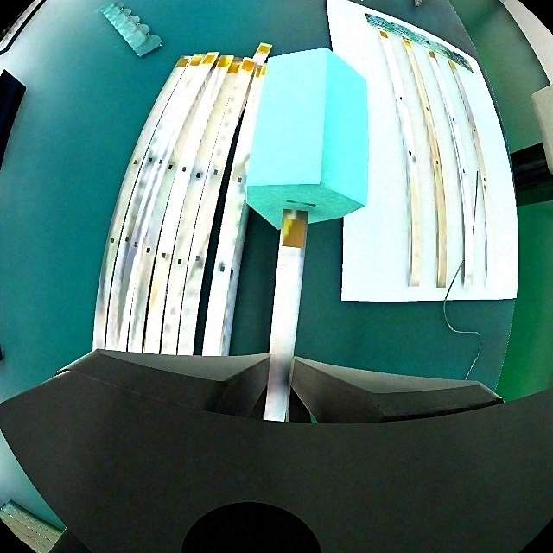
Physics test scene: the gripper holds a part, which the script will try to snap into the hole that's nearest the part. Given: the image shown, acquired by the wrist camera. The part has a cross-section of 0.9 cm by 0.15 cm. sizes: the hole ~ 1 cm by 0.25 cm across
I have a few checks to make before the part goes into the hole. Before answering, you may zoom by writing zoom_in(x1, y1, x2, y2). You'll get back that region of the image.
zoom_in(250, 180, 350, 280)
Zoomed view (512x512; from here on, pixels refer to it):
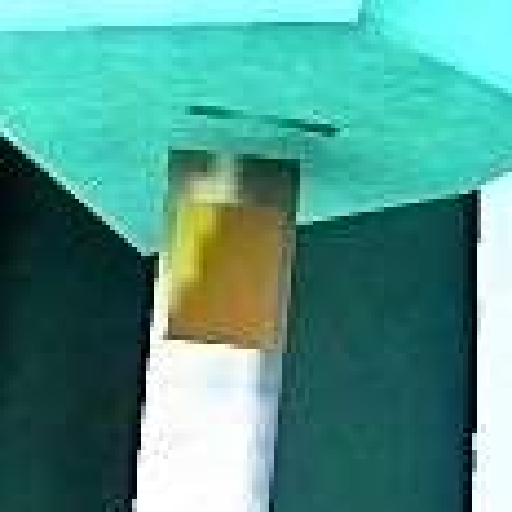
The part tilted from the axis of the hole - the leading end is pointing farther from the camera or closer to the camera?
Closer
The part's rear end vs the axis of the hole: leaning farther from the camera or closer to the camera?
Farther
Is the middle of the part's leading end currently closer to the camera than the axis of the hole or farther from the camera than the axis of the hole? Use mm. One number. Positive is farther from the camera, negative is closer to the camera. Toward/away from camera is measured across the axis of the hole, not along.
5.9
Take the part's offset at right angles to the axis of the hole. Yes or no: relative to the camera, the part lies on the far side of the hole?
Yes
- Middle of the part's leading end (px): [235, 155]
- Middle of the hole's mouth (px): [266, 120]
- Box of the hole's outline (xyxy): [185, 103, 347, 136]
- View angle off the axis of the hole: 74.8 degrees
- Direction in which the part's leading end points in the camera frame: [0.09, -0.99, -0.12]
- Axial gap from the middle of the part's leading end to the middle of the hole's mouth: 1.1 mm
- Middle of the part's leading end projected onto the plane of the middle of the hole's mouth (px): [236, 139]
